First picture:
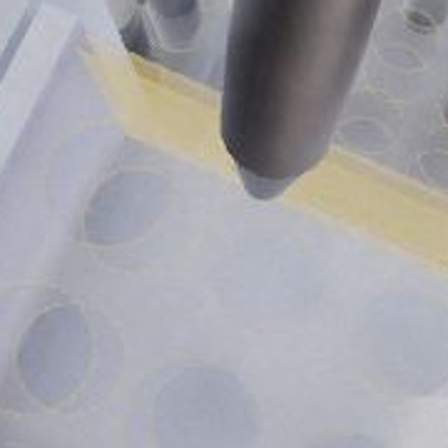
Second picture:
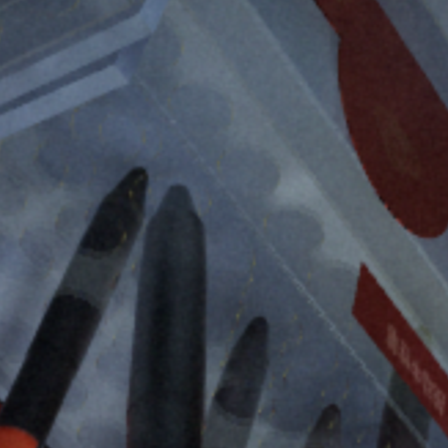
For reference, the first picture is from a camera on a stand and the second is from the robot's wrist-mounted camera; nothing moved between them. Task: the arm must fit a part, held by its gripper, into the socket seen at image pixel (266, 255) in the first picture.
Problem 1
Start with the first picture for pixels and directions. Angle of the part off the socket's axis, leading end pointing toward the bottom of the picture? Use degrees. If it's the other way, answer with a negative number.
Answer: 13
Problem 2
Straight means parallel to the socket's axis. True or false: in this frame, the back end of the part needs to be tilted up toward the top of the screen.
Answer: False
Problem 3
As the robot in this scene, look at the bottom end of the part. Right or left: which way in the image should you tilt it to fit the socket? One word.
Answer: right
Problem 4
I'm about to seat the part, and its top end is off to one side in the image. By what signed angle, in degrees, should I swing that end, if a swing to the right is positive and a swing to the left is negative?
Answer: -5°
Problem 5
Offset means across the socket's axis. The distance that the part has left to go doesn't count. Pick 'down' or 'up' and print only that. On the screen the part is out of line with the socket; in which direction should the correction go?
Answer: down
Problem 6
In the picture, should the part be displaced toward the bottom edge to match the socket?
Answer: Yes
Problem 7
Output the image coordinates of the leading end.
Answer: (263, 185)
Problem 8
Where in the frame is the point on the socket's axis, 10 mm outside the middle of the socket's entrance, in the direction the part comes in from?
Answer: (266, 241)
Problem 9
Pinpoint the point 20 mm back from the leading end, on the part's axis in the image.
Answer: (284, 92)
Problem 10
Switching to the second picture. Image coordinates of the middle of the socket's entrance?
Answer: (164, 204)
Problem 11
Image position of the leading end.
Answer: (177, 190)
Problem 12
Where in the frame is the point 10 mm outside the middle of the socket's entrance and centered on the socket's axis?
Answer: (150, 242)
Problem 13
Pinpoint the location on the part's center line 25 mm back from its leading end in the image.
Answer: (173, 276)
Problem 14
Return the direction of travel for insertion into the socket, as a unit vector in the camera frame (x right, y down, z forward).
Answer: [0.17, -0.65, 0.74]
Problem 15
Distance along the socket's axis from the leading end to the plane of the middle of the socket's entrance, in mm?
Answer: 2.1 mm
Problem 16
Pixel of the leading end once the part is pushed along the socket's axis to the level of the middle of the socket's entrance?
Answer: (180, 182)
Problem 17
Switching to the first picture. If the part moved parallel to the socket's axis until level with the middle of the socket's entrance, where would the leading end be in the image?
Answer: (263, 189)
